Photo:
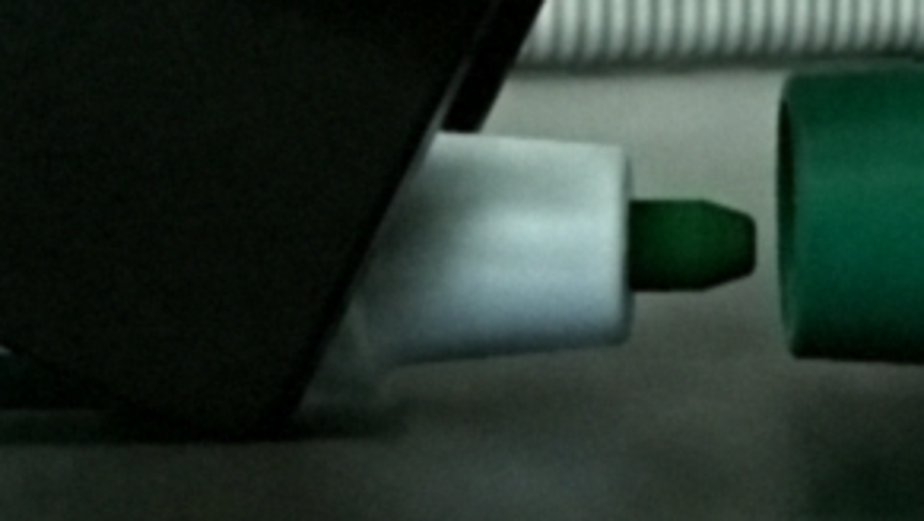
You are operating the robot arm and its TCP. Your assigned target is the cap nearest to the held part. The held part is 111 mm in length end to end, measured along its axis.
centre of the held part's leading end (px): x=756, y=244
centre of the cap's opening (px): x=788, y=215
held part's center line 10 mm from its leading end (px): x=575, y=246
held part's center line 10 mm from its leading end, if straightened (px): x=575, y=249
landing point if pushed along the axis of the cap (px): x=786, y=244
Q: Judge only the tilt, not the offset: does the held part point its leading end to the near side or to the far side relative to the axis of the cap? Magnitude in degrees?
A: 4 degrees to the near side
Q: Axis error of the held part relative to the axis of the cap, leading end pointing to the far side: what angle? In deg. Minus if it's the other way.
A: -4
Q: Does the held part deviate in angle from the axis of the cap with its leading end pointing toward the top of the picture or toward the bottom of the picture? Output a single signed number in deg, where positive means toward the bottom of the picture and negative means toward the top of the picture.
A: 1
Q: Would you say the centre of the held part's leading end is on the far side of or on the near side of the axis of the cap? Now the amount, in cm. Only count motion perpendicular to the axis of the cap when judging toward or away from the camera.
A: Unclear from this view: somewhere between 0.00 cm and 1.20 cm to the far side. A closer look or another angle would help.
